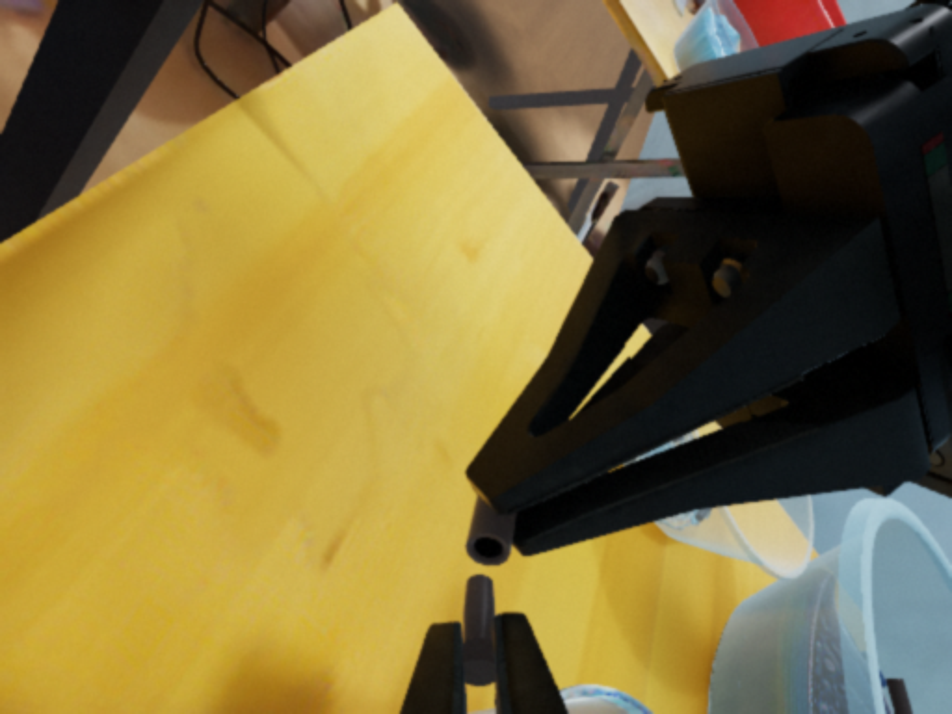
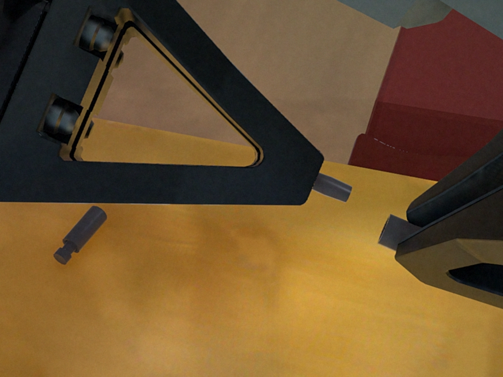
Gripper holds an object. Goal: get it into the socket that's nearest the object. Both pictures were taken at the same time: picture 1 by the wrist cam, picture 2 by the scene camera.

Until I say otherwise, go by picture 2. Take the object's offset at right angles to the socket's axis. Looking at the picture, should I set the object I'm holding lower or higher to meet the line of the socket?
lower

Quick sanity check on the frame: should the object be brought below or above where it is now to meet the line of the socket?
Below

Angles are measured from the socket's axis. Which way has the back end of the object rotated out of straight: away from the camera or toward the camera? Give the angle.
Toward the camera, 9.4°

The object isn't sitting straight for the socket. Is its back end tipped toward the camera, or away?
Toward

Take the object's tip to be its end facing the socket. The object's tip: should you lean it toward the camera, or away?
toward
